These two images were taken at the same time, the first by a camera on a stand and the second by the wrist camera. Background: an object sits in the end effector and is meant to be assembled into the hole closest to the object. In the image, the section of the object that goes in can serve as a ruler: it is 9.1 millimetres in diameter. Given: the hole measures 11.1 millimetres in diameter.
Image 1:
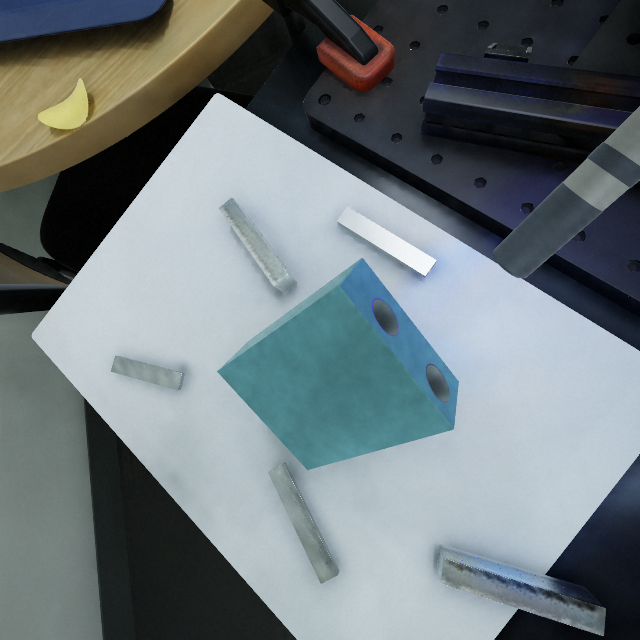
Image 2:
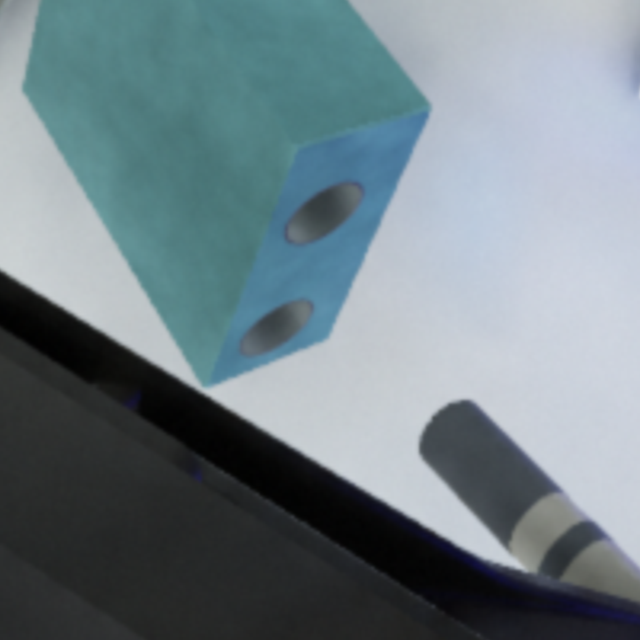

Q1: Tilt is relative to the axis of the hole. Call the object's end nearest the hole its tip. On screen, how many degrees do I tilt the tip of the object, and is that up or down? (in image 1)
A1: 16°, up
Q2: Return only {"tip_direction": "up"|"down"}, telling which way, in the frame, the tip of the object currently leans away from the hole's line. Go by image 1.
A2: {"tip_direction": "down"}
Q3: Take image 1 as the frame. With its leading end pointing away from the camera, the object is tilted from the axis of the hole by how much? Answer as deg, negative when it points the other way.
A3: 8
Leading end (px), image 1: (507, 265)
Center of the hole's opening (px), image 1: (385, 316)
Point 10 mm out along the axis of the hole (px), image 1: (415, 300)
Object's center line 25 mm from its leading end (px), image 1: (618, 162)
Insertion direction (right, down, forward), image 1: [-0.67, 0.44, 0.59]
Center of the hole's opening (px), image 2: (324, 213)
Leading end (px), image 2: (446, 428)
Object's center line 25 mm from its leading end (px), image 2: (579, 566)
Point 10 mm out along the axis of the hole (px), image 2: (364, 269)
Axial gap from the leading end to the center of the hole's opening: 0.0327 m
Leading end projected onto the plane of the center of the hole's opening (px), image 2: (309, 231)
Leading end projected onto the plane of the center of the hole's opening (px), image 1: (391, 327)
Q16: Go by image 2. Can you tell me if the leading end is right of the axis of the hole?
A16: No
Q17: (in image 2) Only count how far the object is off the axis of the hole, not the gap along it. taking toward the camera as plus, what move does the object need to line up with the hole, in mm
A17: +1.8 mm
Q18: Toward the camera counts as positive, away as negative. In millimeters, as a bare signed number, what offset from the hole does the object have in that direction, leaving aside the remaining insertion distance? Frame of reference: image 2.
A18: -1.8
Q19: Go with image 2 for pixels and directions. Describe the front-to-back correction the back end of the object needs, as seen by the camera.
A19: Leaning away from the camera
